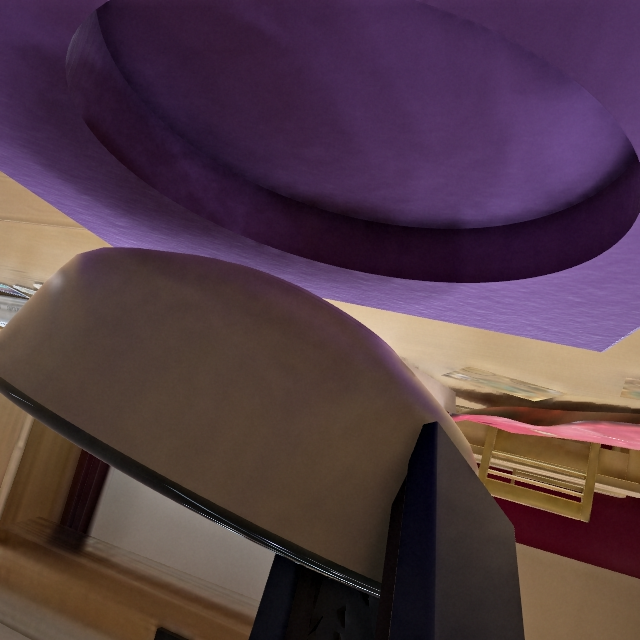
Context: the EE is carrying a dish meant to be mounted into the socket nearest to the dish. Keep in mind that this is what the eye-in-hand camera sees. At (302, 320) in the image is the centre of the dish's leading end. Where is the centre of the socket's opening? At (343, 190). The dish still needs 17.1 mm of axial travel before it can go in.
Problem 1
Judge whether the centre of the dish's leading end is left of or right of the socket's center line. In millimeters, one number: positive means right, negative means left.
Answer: -1.3
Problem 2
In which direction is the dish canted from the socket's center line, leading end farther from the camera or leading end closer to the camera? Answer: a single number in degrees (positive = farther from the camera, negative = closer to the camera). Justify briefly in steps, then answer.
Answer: If it were straight, the dish would be seen about 80° from end-on
It's seen about 78° from end-on
Its tail end leans 80 - 78 = 2° closer to the camera, so its leading end points farther from the camera
Final answer: 2
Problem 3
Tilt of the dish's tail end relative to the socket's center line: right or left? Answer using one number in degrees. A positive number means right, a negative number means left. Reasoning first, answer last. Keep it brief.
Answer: Leading end at (302, 320)
30 mm back along its center line: (227, 459)
If it were straight, that would be at (263, 472)
The difference has a component of 37.3 px left
At about 5.34 px/mm, that's 37.3 / 5.34 = 7.0 mm
Its tail end leans asin(7.0 / 30) = 13° that way, so its leading end points right
Final answer: -13
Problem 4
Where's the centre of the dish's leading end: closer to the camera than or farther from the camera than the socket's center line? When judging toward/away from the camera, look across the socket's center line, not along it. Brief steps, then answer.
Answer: Leading end at (302, 320), socket at (343, 190)
Gap along the axis ≈ 17.1 mm
Pushed straight in, it lands at (322, 240)
Its miss has a component of 53.1 px farther from the camera
Scale that way ≈ 1.97 px/mm
Offset = 53.1 / 1.97 = 27.0 mm
Final answer: Farther
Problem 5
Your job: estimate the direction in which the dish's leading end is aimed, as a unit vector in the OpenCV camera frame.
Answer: [0.46, -0.86, 0.22]
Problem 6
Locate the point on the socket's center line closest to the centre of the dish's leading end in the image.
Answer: (317, 291)
